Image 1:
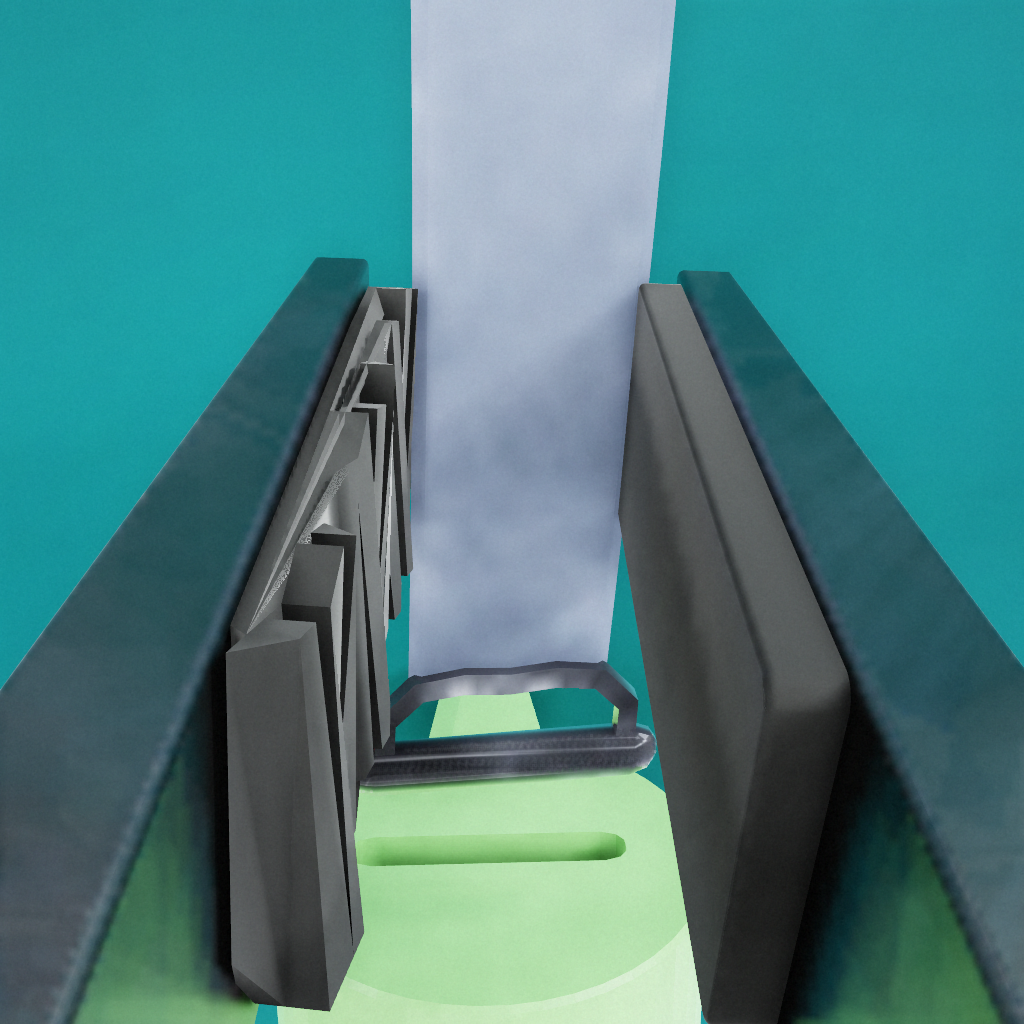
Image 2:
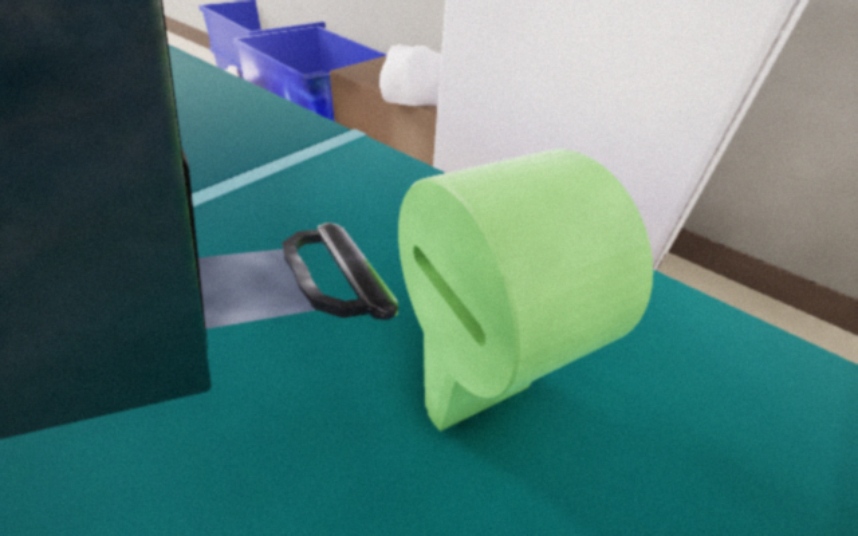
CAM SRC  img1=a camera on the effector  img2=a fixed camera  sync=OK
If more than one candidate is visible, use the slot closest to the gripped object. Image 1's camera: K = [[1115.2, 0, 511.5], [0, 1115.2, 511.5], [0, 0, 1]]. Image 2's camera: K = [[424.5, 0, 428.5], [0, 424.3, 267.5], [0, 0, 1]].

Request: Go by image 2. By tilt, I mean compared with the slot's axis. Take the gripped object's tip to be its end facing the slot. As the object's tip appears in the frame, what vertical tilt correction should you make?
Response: Tip tilted up

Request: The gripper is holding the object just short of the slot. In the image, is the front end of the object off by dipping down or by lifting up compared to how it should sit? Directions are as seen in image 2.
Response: down

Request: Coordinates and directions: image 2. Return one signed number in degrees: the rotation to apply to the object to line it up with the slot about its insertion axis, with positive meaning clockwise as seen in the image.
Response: 4

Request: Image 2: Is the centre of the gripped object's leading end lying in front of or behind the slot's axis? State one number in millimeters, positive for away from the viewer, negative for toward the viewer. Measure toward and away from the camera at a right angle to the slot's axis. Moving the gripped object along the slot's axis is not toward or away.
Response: -8.0

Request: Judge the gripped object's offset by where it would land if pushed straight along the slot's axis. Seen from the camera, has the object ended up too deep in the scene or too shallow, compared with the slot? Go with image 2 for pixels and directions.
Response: Too shallow

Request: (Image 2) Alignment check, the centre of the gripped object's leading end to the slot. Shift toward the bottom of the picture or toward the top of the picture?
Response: Down

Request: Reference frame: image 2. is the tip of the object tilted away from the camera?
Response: yes
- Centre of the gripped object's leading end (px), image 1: (503, 779)
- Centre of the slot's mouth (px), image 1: (488, 848)
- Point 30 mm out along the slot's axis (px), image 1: (484, 580)
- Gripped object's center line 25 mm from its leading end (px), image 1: (500, 534)
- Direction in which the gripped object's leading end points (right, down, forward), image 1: [0.01, 0.88, 0.47]
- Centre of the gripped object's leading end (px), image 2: (366, 263)
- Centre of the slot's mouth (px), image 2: (445, 291)
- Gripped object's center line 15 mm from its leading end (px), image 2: (275, 279)
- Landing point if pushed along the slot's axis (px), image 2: (447, 239)
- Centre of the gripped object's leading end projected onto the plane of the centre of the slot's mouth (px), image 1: (504, 926)

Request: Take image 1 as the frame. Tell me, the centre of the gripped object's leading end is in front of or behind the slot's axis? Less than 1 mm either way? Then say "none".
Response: In front

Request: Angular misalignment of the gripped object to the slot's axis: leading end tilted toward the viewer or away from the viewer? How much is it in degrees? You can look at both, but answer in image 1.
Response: 10 deg away

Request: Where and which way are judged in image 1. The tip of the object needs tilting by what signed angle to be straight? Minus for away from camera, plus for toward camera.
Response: +10°
